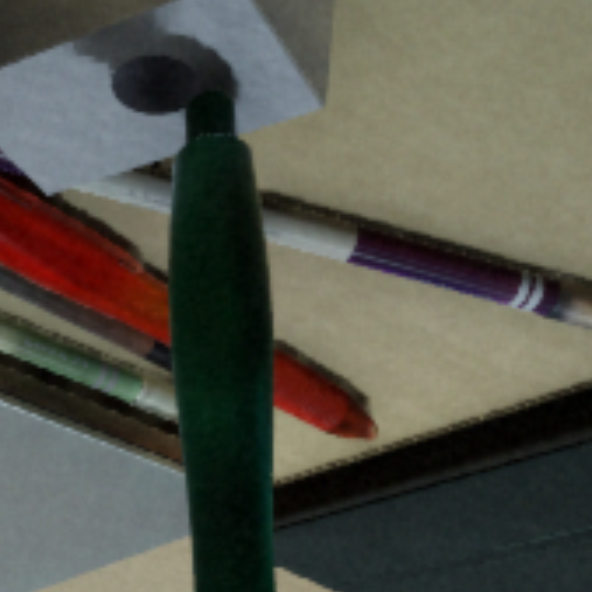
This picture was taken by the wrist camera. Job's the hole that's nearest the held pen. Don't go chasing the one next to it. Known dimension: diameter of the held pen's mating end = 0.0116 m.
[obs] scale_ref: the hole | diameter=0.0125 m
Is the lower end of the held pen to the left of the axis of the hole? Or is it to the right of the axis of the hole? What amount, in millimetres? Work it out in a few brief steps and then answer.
Leading end at (209, 103), hole at (155, 85)
Gap along the axis ≈ 1.3 mm
Pushed straight in, it lands at (210, 95)
Its miss has a component of 56.1 px right
Scale that way ≈ 7.11 px/mm
Offset = 56.1 / 7.11 = 7.9 mm
Answer: 7.9 mm right

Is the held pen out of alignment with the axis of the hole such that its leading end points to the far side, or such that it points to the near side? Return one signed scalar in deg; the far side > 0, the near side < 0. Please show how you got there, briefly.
If it were straight, the held pen would be seen about 54° from end-on
It's seen about 50° from end-on
Its rear end leans 54 - 50 = 4° to the near side, so its leading end points to the far side
Answer: +4

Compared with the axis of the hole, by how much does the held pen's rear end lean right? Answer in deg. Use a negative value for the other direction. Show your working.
Leading end at (209, 103)
50 mm back along its center line: (226, 423)
If it were straight, that would be at (178, 436)
The difference has a component of 45.2 px right
At about 7.49 px/mm, that's 45.2 / 7.49 = 6.0 mm
Its rear end leans asin(6.0 / 50) = 7° that way, so its leading end points left
Answer: +7

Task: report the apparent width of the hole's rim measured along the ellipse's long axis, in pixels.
88

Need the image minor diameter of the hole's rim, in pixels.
60

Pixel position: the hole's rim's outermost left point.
(110, 83)

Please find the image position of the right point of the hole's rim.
(199, 88)
